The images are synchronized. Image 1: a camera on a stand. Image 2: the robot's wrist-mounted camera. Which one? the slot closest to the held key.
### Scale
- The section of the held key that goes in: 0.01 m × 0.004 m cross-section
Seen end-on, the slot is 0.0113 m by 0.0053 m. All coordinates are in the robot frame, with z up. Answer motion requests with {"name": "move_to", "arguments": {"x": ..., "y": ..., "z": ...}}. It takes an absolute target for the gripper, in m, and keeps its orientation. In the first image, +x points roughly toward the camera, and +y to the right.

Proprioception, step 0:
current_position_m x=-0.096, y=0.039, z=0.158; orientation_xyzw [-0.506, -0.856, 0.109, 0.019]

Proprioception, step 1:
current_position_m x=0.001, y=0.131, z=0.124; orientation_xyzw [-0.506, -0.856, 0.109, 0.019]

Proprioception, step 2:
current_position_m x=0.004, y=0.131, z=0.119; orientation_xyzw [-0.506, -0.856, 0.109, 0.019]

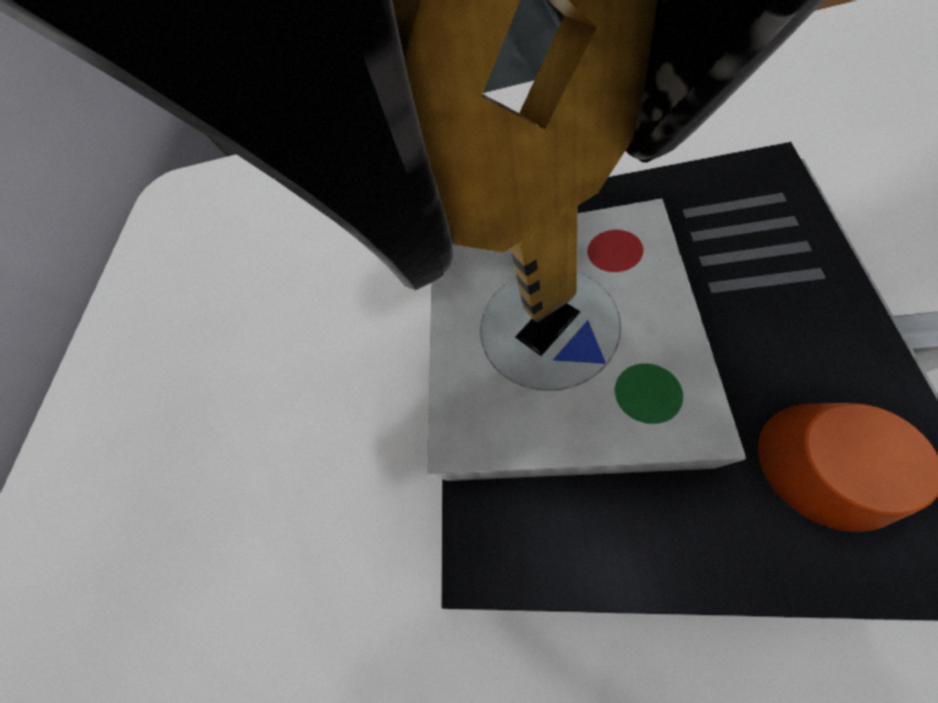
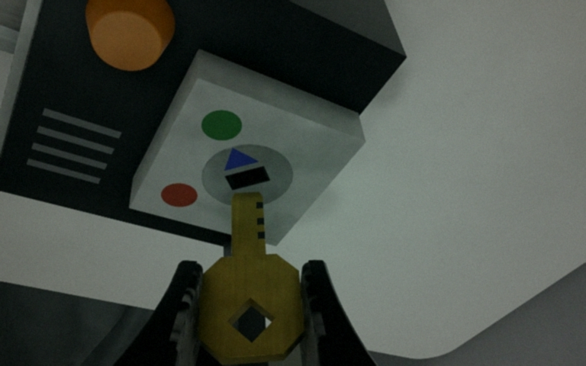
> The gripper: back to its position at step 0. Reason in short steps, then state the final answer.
Now at x=0.004, y=0.131, z=0.119
Move by x=-0.100, y=-0.092, z=0.039
x: 0.004 - 0.100 = -0.096
y: 0.131 - 0.092 = 0.039
z: 0.119 + 0.039 = 0.158
=> {"name": "move_to", "arguments": {"x": -0.096, "y": 0.039, "z": 0.158}}
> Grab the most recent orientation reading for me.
[-0.506, -0.856, 0.109, 0.019]
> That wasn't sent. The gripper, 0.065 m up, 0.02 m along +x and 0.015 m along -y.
{"name": "move_to", "arguments": {"x": 0.024, "y": 0.116, "z": 0.184}}
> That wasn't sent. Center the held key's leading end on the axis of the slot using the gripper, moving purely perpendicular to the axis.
{"name": "move_to", "arguments": {"x": 0.004, "y": 0.130, "z": 0.119}}
